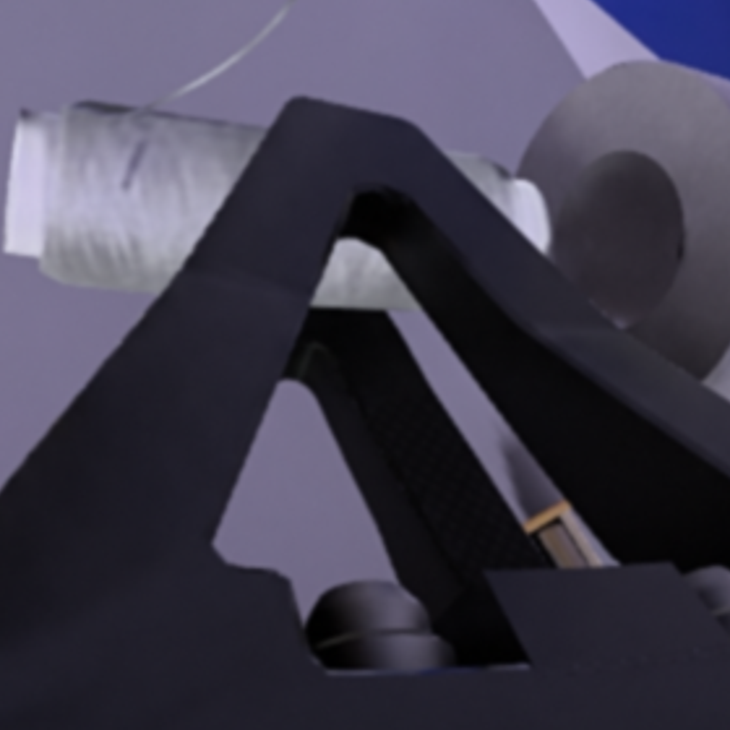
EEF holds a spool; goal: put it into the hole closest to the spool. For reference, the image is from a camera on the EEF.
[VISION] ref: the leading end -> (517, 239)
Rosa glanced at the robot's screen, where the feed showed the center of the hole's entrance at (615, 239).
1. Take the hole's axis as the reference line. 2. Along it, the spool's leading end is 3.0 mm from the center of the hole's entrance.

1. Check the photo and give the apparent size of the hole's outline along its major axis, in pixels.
179 px

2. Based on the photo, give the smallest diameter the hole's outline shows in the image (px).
129 px

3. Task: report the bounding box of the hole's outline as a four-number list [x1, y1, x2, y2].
[553, 150, 684, 328]

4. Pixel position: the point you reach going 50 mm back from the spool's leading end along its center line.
(87, 193)

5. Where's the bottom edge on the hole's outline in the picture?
(602, 328)

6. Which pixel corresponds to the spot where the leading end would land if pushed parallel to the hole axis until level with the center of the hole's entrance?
(536, 242)

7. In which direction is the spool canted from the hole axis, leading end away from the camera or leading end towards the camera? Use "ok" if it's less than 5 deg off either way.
towards

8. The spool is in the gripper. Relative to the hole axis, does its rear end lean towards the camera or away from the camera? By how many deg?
away, 7.9 deg

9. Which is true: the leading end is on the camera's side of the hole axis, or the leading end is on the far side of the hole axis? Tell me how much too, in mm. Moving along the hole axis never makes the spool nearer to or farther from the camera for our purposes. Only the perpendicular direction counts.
far side, 13 mm

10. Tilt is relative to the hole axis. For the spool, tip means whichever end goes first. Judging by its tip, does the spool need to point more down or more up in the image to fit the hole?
down

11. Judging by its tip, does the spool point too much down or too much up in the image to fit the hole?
up

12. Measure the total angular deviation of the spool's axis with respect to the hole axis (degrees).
8.5 deg
